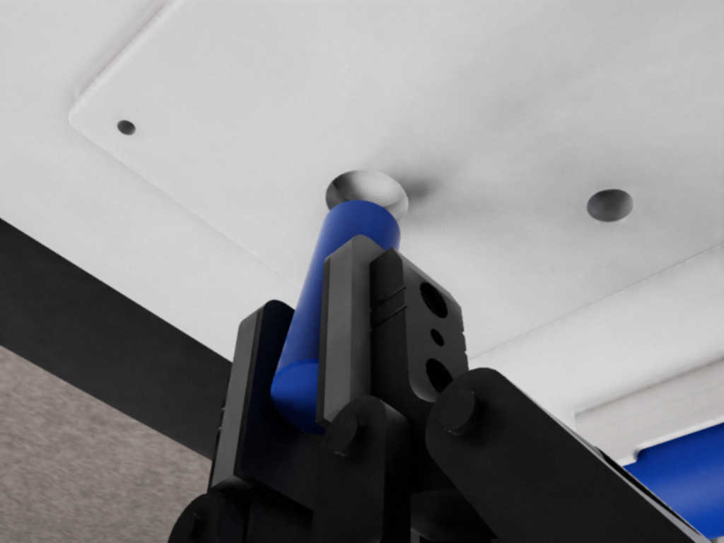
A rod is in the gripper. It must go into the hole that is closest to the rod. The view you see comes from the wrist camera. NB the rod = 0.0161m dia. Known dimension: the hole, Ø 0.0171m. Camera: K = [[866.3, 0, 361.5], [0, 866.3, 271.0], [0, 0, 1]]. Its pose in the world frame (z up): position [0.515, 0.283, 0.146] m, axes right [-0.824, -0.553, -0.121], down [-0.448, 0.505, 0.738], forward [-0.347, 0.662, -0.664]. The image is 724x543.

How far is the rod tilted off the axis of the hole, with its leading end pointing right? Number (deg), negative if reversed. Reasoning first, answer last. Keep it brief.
Leading end at (361, 233)
10 mm back along its center line: (354, 260)
If it were straight, that would be at (354, 270)
The difference has a component of 1.8 px left
At about 5.17 px/mm, that's 1.8 / 5.17 = 0.3 mm
Its back end leans asin(0.3 / 10) = 2° that way, so its leading end points right
Answer: 2
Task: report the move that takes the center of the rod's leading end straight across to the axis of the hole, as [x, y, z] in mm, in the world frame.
[-0.2, 0.4, 0.0]
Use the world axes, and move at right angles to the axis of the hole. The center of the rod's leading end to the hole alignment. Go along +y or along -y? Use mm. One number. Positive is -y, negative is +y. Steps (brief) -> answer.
Move right ≈ 0.0 mm, along [-0.89, -0.45, 0.00]
Move to the far side ≈ 0.4 mm, along [-0.45, 0.89, 0.00]
y: 0.0 × -0.45 + 0.4 × 0.89 = 0.4 mm
Answer: -0.4
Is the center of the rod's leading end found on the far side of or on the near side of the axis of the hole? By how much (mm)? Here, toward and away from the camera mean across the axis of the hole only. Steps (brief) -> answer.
Leading end at (361, 233), hole at (366, 201)
Gap along the axis ≈ 9.8 mm
Pushed straight in, it lands at (366, 200)
Its miss has a component of 1.5 px to the near side
Scale that way ≈ 3.46 px/mm
Offset = 1.5 / 3.46 = 0.4 mm
Answer: 0.4 mm to the near side
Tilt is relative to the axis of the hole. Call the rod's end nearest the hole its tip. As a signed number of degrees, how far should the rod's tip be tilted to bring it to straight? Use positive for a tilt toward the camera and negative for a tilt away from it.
+13°
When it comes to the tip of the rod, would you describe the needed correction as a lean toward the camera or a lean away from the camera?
Toward
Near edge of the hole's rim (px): (371, 171)
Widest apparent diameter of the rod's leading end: 80 px
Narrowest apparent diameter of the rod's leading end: 67 px
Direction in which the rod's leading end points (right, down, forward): [0.13, -0.56, 0.82]
